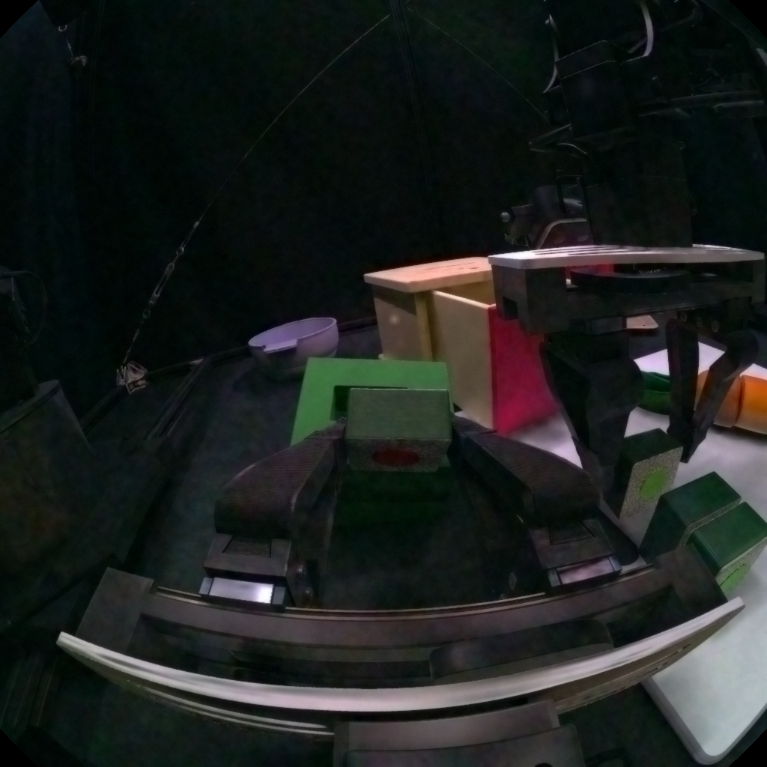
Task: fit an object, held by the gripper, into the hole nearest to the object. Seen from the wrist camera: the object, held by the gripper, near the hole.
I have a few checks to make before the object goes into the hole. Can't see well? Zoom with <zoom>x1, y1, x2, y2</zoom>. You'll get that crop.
<zoom>260, 350, 510, 600</zoom>
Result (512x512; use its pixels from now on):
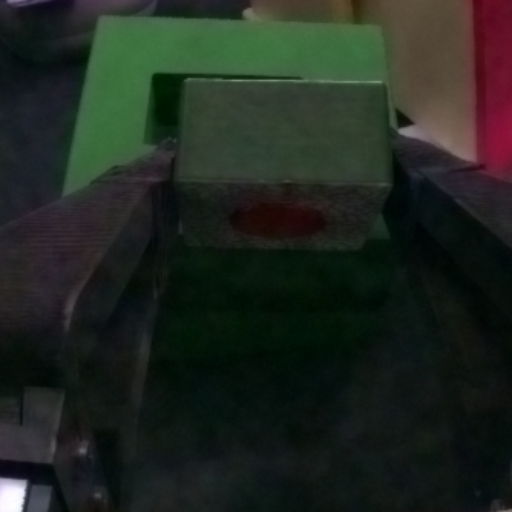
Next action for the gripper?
Swing the object's tail end 11 degrees further from the camera, pivoting on its leading end. Move the object 12 mm to the left and 27 mm further from the camera. Then push it straight in.
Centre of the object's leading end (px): [274, 202]
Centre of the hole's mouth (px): [227, 110]
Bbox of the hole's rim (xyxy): [142, 71, 308, 151]
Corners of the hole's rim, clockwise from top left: [152, 71], [305, 77], [308, 151], [142, 146]
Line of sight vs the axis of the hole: 38 degrees
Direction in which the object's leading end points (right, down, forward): [-0.01, 0.51, 0.86]
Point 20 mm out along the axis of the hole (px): [228, 54]
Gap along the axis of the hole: 3 mm
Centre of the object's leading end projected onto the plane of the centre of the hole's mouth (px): [273, 209]
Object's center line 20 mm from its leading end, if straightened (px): [280, 150]
